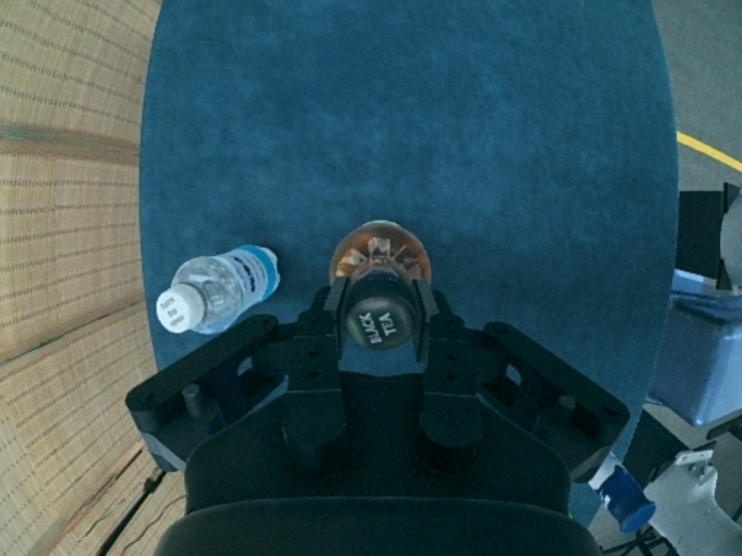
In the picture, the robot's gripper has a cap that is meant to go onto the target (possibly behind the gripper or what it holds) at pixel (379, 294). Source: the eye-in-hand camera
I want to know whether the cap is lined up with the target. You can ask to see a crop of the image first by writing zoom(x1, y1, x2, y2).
zoom(280, 240, 430, 390)
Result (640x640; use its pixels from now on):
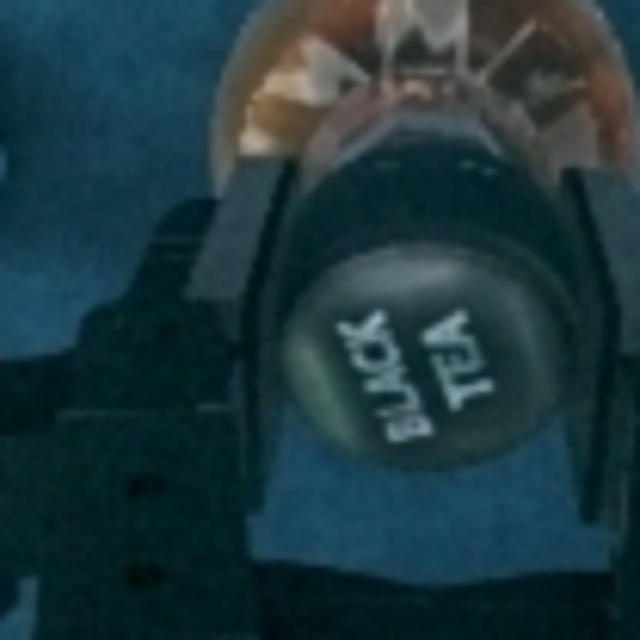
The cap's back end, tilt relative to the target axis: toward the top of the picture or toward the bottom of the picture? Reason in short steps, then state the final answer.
Leading end at x=429, y=265
10 mm back along its center line: x=428, y=326
If it were straight, that would be at x=428, y=292
The difference has a component of 36.0 px toward the bottom of the picture
At about 9.98 px/mm, that's 36.0 / 9.98 = 3.6 mm
Its back end leans asin(3.6 / 10) = 21° that way, so its leading end points toward the top of the picture
Final answer: down
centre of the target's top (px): x=424, y=234
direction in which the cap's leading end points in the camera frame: [0.03, -0.53, 0.85]
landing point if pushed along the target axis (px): x=429, y=236
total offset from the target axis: 0.6 mm
